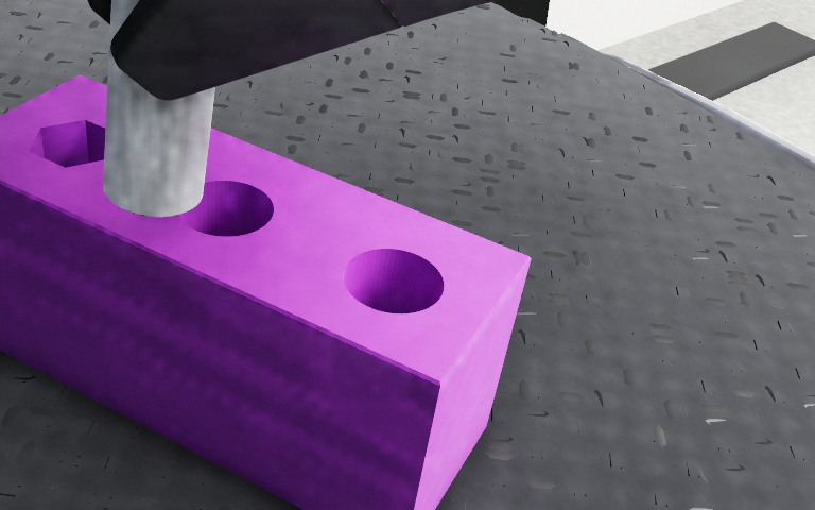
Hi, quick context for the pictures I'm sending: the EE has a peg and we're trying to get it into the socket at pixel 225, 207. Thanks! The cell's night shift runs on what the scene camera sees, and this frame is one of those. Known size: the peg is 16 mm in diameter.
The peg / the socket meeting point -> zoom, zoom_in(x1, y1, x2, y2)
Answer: zoom_in(0, 0, 460, 460)
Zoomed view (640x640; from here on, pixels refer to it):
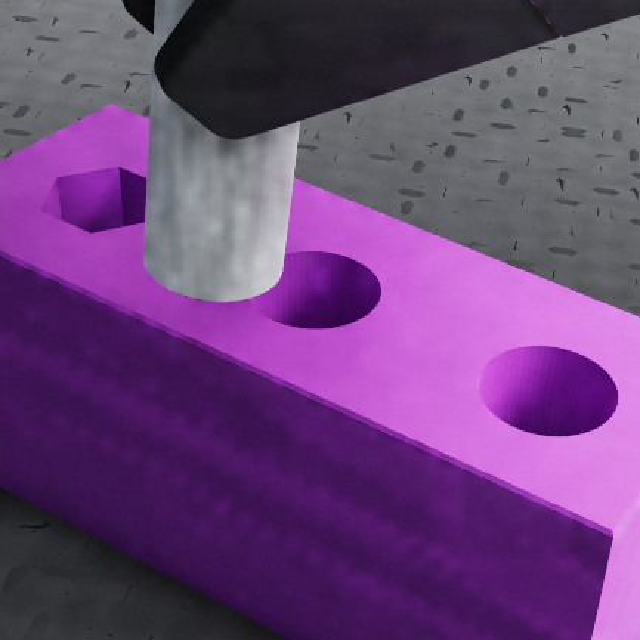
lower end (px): (213, 265)
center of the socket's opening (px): (314, 288)
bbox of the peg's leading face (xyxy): [143, 229, 281, 304]
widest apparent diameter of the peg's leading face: 139 px
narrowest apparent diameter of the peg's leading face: 74 px
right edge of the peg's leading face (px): (282, 271)
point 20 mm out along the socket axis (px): (316, 155)
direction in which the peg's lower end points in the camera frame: [-0.22, 0.80, 0.56]
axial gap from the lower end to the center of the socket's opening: 10.7 mm
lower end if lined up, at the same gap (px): (315, 219)
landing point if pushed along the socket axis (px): (216, 337)
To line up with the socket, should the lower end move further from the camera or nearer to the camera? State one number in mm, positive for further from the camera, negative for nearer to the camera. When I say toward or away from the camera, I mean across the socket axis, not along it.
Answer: 10.4
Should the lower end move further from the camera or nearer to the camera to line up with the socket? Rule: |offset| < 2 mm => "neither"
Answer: further
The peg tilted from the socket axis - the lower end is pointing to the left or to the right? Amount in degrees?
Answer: left, 5°
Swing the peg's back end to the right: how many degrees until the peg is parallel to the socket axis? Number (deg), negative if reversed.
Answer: -5
